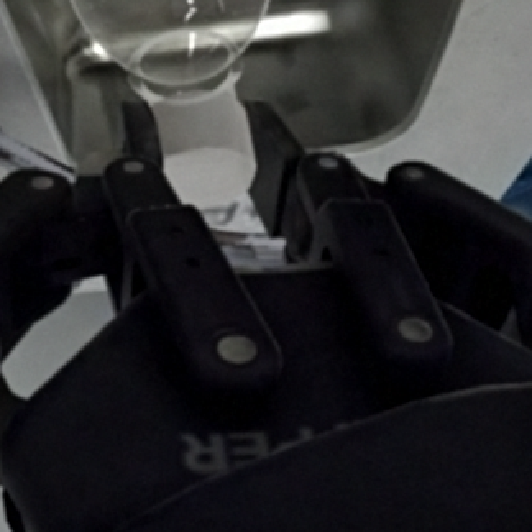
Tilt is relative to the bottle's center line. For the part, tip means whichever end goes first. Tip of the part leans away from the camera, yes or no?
Yes
